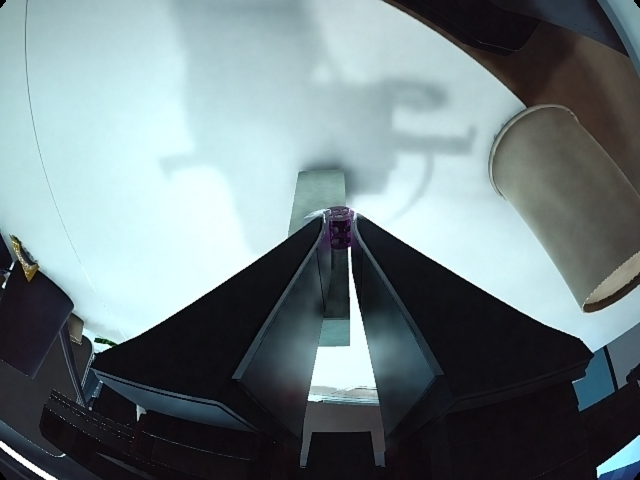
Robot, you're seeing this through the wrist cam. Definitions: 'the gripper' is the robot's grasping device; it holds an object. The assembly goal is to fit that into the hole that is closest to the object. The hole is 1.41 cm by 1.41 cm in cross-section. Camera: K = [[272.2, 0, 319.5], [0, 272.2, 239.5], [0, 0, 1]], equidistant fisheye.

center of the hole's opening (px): [316, 255]
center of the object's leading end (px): [339, 240]
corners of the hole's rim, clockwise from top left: [300, 242], [334, 241], [334, 269], [297, 270]
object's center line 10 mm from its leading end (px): [338, 217]
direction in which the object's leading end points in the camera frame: [0.07, 0.84, 0.54]
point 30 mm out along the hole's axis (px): [307, 194]
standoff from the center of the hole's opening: 4.9 mm
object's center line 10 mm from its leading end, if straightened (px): [338, 221]
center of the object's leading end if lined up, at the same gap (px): [315, 247]
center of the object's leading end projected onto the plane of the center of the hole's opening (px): [339, 248]

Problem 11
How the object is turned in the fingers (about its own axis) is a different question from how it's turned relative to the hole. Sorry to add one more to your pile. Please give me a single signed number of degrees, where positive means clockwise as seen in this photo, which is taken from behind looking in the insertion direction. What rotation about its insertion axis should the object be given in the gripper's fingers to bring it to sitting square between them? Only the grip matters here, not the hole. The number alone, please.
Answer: 10

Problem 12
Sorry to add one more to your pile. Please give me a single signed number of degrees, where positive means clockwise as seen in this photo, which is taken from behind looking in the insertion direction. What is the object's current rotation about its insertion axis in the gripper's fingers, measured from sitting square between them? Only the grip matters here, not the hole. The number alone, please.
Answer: -10

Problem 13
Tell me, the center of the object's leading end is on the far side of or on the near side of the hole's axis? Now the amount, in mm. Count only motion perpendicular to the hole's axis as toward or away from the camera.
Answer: far side, 2.1 mm

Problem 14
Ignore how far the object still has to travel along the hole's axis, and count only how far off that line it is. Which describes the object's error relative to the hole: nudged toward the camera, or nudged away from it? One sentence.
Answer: It's nudged away from the camera.

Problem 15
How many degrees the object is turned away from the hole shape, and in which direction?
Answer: 11° counterclockwise

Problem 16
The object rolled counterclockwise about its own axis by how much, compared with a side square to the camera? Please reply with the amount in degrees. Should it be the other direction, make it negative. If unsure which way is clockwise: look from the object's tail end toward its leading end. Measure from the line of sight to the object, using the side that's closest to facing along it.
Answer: 9

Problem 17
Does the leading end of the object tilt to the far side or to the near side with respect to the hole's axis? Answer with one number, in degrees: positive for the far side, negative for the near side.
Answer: -14

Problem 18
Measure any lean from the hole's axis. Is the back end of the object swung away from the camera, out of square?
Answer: Yes

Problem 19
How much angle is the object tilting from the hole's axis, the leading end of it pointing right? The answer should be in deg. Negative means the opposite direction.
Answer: -1
